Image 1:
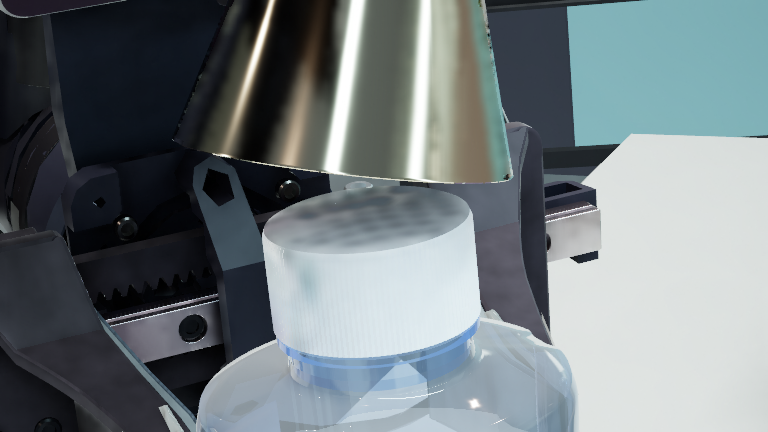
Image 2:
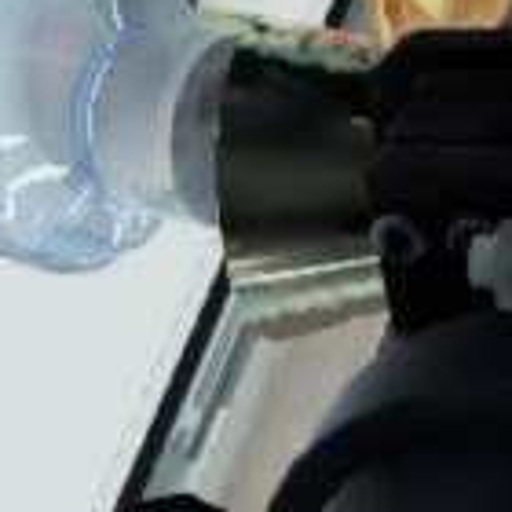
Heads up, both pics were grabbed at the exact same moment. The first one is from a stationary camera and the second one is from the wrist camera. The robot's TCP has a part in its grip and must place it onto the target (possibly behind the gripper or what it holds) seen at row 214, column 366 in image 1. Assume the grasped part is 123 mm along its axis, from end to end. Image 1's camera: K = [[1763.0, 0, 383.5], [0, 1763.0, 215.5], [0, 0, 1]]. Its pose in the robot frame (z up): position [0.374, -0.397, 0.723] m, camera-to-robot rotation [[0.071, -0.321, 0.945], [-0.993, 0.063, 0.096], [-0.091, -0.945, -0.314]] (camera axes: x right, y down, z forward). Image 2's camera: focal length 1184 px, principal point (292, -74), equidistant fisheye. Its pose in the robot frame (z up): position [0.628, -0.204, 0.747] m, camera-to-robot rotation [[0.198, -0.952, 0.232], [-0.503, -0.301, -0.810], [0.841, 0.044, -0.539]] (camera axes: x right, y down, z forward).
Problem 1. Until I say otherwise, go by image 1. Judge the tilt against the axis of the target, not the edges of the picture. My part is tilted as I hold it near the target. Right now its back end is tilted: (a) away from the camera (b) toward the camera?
a
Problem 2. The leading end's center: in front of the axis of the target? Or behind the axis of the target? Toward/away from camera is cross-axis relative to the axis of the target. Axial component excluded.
In front
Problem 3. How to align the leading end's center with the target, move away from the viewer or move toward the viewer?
Away
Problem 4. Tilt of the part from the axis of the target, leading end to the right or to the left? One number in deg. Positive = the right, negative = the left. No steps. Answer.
-12
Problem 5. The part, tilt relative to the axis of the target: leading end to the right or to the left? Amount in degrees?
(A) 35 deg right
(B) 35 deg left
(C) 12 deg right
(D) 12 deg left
D
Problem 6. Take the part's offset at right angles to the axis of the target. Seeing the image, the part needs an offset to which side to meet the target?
The right
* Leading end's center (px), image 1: (343, 156)
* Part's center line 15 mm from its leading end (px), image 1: (354, 59)
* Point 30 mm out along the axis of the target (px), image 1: (347, 29)
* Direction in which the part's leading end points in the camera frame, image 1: [-0.11, 0.98, 0.13]
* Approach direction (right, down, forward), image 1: [0.09, 0.95, 0.31]
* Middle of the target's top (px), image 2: (235, 132)
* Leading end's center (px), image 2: (279, 178)
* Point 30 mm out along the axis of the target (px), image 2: (394, 158)
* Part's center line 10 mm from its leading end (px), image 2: (339, 176)
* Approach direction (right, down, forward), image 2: [-0.84, -0.04, 0.54]
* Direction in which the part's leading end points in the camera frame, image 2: [-0.94, 0.09, 0.32]
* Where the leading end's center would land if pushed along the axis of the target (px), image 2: (221, 167)
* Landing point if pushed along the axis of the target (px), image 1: (350, 227)
